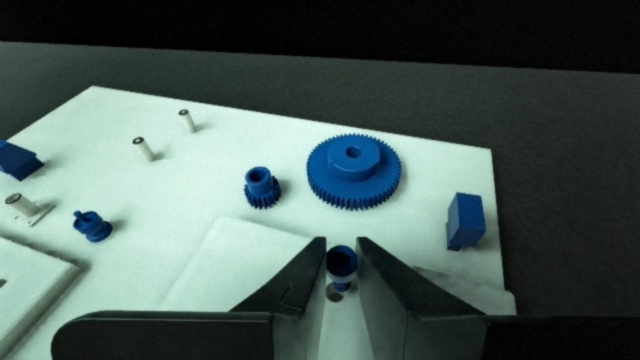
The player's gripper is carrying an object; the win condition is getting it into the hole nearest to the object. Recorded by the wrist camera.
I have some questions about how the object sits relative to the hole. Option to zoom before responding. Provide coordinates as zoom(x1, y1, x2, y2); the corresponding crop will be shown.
zoom(270, 230, 370, 330)
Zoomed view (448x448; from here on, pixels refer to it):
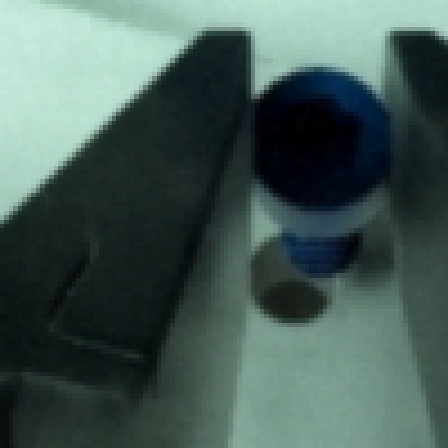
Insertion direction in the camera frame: [0.05, 0.66, 0.75]
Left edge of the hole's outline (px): [248, 275]
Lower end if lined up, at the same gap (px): [292, 261]
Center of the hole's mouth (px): [293, 276]
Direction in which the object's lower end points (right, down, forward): [0.07, 0.60, 0.80]

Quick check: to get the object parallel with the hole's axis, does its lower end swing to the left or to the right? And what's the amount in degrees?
Left, 1 deg

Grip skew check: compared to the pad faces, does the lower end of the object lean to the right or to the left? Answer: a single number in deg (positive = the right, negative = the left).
4
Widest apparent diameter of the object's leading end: 82 px
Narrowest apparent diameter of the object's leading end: 78 px
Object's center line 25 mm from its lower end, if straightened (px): [323, 126]
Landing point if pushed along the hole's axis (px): [321, 252]
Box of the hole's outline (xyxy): [248, 232, 337, 322]

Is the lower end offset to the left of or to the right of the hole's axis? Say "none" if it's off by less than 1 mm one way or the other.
Right

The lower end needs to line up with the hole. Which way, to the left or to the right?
Left
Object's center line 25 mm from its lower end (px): [319, 147]
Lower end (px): [321, 237]

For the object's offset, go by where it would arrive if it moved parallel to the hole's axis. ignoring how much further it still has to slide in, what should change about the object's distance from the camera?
make it closer
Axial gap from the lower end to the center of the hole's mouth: 4.1 mm

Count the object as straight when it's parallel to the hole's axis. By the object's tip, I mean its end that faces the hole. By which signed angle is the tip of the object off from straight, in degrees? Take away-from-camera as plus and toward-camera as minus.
+4°

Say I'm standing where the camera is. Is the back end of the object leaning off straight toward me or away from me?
Toward
